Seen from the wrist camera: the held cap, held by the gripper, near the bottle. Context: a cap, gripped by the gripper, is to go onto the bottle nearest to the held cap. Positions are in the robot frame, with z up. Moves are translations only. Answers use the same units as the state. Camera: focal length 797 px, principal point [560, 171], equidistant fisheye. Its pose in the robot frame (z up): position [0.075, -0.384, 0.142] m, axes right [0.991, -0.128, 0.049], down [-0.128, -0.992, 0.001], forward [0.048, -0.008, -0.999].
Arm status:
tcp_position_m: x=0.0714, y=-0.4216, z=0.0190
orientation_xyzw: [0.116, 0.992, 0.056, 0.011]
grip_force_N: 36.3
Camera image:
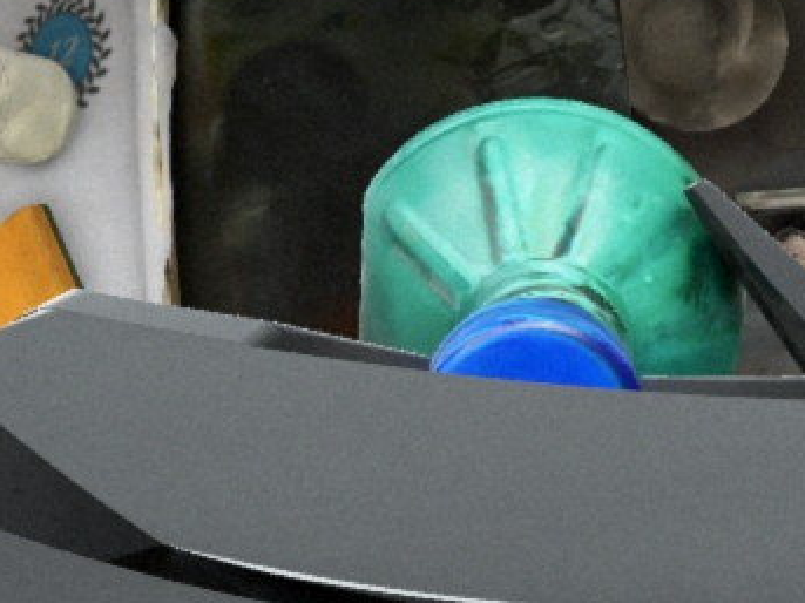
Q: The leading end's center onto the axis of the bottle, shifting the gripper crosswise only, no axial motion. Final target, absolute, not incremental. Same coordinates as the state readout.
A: x=0.0745, y=-0.4180, z=0.0190

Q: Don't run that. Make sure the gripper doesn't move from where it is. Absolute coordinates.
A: x=0.0714, y=-0.4216, z=0.0190
